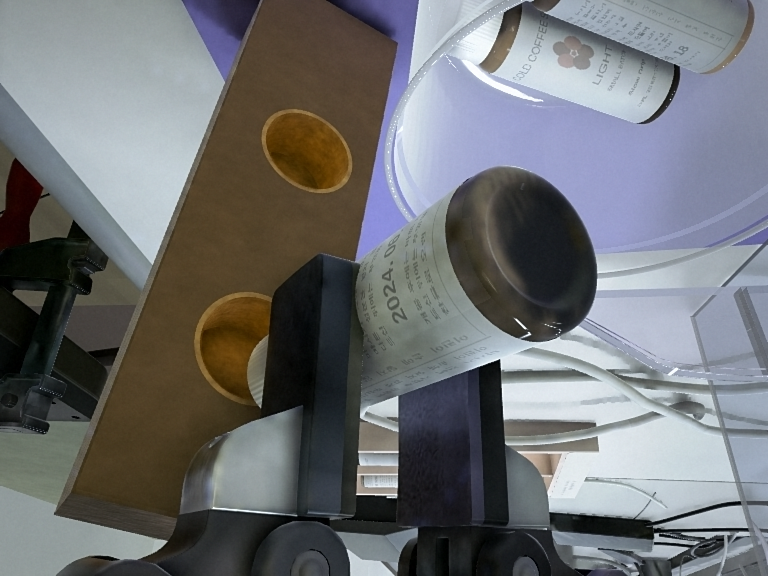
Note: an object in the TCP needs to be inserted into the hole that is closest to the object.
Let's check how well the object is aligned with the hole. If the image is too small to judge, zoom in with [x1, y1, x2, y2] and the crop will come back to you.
[70, 116, 530, 576]
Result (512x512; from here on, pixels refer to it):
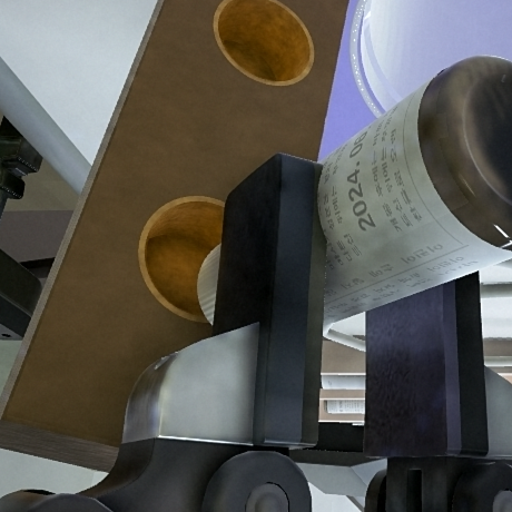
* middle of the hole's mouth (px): (205, 257)
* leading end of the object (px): (245, 290)
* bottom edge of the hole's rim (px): (199, 316)
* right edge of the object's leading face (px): (292, 299)
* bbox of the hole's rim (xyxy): [144, 201, 261, 316]
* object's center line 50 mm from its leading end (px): (385, 214)
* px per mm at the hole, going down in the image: 4.6
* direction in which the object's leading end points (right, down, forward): [-0.52, 0.33, 0.79]
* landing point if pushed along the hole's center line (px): (237, 296)
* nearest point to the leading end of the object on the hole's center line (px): (212, 250)

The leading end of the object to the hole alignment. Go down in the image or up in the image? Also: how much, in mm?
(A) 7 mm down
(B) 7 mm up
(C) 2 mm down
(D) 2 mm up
B

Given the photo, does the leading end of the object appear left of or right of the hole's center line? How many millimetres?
right, 8 mm

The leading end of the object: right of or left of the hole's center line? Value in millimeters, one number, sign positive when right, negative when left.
+8

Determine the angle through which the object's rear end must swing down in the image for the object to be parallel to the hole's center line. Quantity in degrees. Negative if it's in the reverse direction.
-4

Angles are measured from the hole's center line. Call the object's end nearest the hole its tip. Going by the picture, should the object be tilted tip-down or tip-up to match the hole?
tip-down

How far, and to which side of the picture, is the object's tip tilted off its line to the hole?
2° to the left

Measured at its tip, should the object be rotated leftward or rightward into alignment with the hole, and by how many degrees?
Rightward, 2°
